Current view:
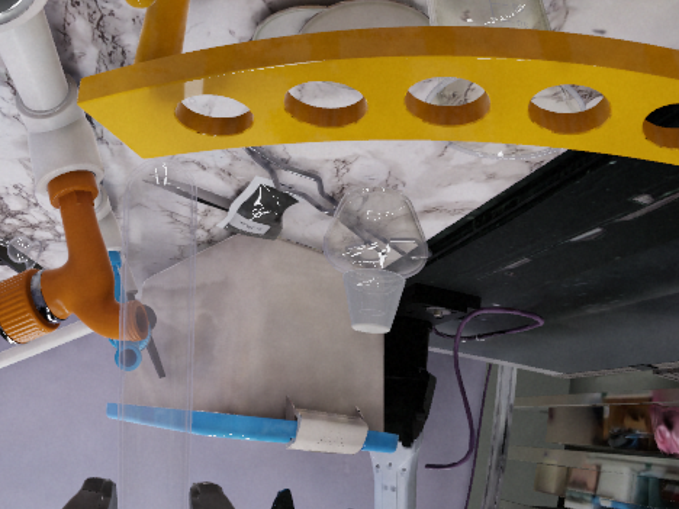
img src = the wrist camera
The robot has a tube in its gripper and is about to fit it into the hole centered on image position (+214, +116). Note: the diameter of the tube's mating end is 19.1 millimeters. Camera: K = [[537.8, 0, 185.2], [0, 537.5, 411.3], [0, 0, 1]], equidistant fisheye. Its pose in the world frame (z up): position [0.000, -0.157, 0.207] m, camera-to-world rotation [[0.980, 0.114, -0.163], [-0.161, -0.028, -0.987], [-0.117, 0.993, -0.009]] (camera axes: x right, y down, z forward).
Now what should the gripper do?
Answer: Swing the tube's back end 6° left and 7° to the near side, pivoting on its leading end. Shift the tube 13 mm right. Then slide it straight in.

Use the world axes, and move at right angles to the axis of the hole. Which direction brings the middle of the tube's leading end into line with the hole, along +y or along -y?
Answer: -y

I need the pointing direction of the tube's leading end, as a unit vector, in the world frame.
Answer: [-0.07, 0.14, -0.99]

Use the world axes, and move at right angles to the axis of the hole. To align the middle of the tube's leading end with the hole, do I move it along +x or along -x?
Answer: +x

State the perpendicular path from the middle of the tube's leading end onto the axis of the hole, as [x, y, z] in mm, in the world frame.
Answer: [12.1, -3.1, 0.0]

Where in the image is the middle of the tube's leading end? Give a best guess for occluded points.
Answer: (162, 160)

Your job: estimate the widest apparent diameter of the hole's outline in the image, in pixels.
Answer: 78

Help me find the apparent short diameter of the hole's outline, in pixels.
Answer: 40

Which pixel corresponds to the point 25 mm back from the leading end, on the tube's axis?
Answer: (159, 248)

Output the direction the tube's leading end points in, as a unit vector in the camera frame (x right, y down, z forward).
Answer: [0.03, -0.99, -0.12]

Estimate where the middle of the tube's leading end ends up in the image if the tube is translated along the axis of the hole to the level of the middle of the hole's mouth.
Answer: (169, 110)

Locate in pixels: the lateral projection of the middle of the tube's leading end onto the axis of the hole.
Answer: (207, 166)
